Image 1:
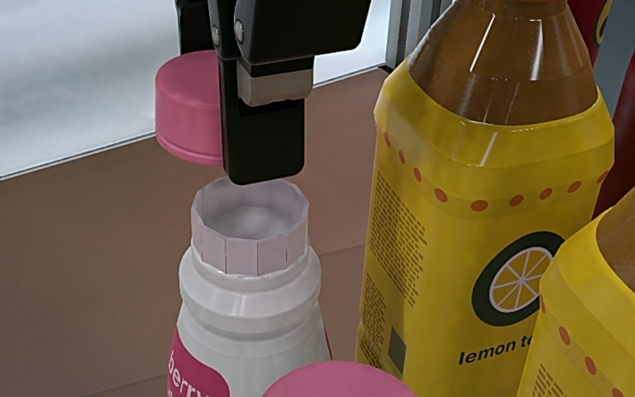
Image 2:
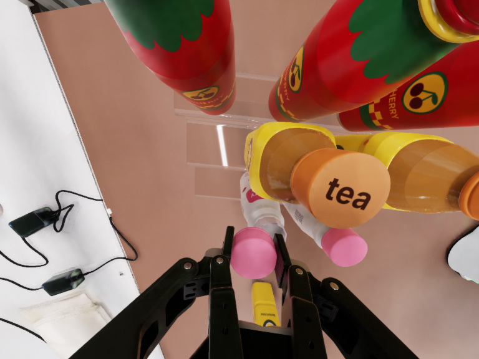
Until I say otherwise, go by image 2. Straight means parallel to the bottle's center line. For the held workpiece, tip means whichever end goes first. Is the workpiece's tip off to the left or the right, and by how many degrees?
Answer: The right, 1.7°
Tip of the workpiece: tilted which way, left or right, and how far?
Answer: 1.7° to the right
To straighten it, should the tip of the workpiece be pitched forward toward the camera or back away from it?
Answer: The tip should be pitched forward toward the camera.
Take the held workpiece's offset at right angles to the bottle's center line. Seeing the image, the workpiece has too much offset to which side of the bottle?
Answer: The left
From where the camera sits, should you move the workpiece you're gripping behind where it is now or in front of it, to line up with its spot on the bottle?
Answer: Behind
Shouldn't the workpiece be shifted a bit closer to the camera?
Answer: No
